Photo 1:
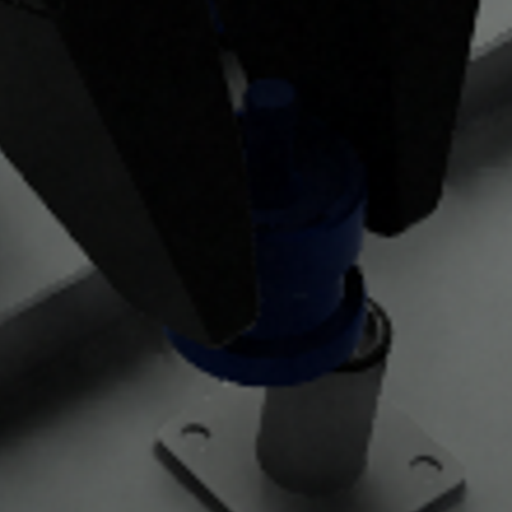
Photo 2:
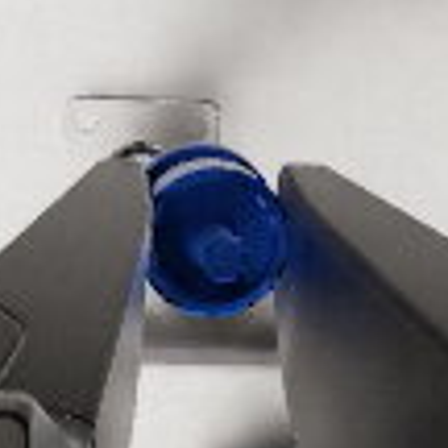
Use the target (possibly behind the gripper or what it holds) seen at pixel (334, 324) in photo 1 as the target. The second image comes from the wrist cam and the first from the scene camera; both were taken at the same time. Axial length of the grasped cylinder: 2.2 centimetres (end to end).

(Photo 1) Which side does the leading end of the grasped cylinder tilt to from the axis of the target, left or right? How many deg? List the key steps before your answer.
Leading end at (261, 316)
20 mm back along its center line: (270, 114)
If it were straight, that would be at (293, 121)
The difference has a component of 24.0 px left
At about 15.17 px/mm, that's 24.0 / 15.17 = 1.6 mm
Its tail end leans asin(1.6 / 20) = 5° that way, so its leading end points right
Final answer: right, 5°

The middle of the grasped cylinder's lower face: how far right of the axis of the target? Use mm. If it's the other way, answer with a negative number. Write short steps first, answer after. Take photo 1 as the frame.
Leading end at (261, 316), target at (334, 324)
Gap along the axis ≈ 2.6 mm
Pushed straight on, it lands at (258, 339)
Its miss has a component of 72.9 px left
Scale that way ≈ 14.03 px/mm
Offset = 72.9 / 14.03 = 5.2 mm
Final answer: -5.2

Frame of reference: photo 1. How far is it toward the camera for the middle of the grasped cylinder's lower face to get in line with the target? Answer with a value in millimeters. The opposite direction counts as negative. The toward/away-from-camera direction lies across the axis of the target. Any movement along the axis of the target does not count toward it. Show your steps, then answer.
Leading end at (261, 316), target at (334, 324)
Gap along the axis ≈ 2.6 mm
Pushed straight on, it lands at (258, 339)
Its miss has a component of 29.7 px toward the camera
Scale that way ≈ 10.26 px/mm
Offset = 29.7 / 10.26 = 2.9 mm
Final answer: -2.9

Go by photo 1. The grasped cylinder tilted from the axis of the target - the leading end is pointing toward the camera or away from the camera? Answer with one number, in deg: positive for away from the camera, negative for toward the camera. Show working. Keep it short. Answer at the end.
Leading end at (261, 316)
20 mm back along its center line: (270, 114)
If it were straight, that would be at (293, 121)
The difference has a component of 3.4 px away from the camera
At about 10.34 px/mm, that's 3.4 / 10.34 = 0.3 mm
Its tail end leans asin(0.3 / 20) = 1° that way, so its leading end points toward the camera
Final answer: -1
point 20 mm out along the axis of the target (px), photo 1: (371, 133)
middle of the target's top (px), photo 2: (142, 188)
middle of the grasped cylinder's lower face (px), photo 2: (198, 214)
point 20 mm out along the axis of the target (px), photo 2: (146, 207)
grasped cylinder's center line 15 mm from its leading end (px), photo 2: (215, 244)
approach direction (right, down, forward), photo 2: [0.02, 0.08, 1.00]
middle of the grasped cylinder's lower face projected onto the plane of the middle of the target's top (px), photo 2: (196, 211)

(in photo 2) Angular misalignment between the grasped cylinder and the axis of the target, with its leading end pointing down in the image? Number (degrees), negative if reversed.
-4

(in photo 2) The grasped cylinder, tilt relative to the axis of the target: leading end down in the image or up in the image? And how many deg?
up, 4°

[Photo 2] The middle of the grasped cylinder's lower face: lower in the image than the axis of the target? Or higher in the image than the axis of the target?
lower

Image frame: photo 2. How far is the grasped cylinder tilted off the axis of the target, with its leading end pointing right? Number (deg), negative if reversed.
-2

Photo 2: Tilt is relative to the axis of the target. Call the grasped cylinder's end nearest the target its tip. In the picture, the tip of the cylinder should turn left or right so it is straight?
right
